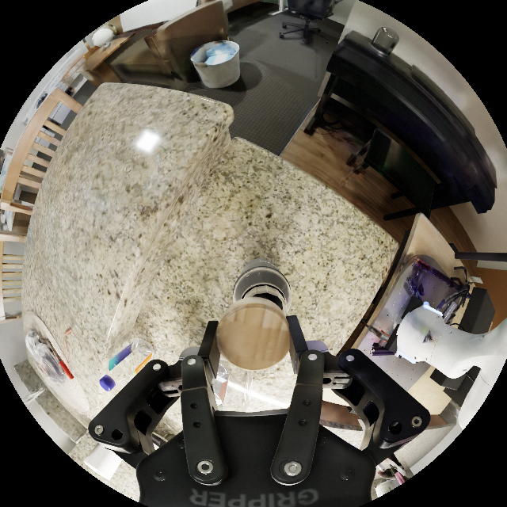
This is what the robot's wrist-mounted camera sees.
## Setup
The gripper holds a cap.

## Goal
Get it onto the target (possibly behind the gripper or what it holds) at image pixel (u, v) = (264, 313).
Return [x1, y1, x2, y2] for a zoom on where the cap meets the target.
[210, 250, 340, 380]
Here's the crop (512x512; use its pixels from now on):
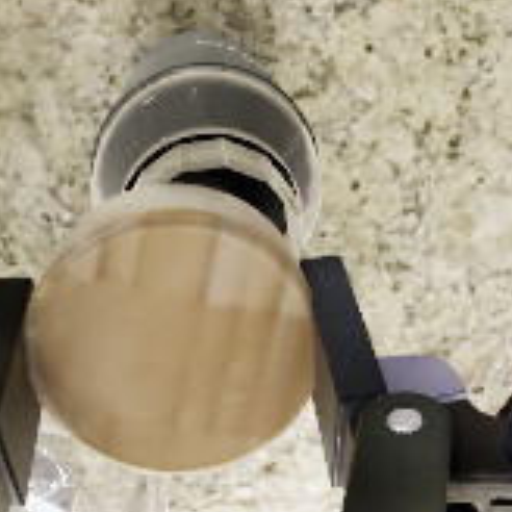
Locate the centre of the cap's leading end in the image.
[175, 307]
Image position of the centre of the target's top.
[213, 250]
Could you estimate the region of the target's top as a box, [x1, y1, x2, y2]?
[119, 159, 307, 332]
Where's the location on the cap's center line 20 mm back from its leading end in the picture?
[172, 350]
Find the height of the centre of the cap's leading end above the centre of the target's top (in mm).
27.7 mm
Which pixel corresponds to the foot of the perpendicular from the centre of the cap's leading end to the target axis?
[219, 299]
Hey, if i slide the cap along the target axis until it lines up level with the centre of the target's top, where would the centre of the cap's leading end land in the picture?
[176, 256]
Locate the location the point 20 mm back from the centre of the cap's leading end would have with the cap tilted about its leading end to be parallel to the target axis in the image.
[173, 355]
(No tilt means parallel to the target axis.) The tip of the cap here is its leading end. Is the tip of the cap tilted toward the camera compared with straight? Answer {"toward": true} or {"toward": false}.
{"toward": false}
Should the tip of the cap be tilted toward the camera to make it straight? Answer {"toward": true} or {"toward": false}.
{"toward": true}
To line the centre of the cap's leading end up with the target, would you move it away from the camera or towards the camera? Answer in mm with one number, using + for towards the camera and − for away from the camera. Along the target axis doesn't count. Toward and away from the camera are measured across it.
1.2
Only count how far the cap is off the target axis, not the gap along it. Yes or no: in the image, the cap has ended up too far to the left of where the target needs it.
Yes
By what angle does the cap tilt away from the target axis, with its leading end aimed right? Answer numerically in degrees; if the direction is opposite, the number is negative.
0
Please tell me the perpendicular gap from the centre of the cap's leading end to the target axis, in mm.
8.5 mm
